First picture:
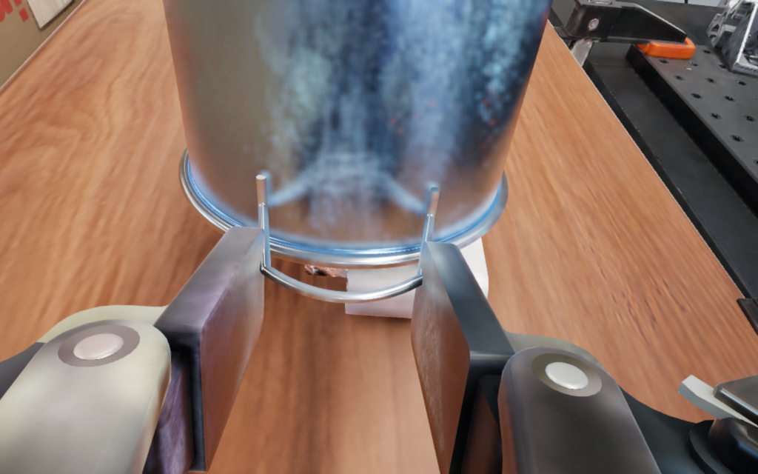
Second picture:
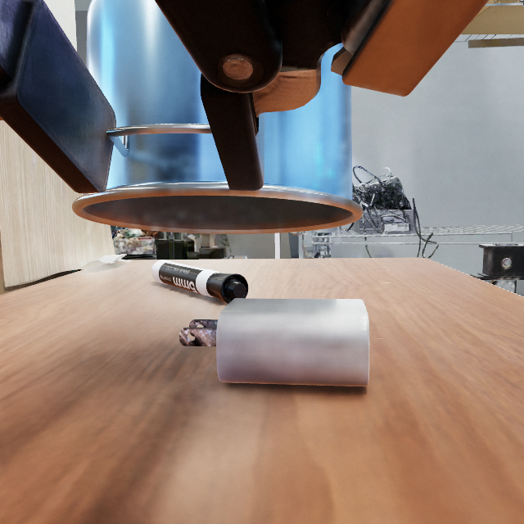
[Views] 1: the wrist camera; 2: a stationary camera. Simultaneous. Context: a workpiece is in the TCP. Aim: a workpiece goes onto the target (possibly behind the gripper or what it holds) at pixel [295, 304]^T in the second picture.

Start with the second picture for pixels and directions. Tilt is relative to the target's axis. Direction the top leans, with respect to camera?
Away from the camera.
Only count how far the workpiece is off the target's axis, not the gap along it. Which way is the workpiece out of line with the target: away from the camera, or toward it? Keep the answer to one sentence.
It is out of line away from the camera.
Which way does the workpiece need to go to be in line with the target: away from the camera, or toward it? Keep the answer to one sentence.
It needs to go toward the camera.
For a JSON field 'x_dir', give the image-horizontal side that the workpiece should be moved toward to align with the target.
right
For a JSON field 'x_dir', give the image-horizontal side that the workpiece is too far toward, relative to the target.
left
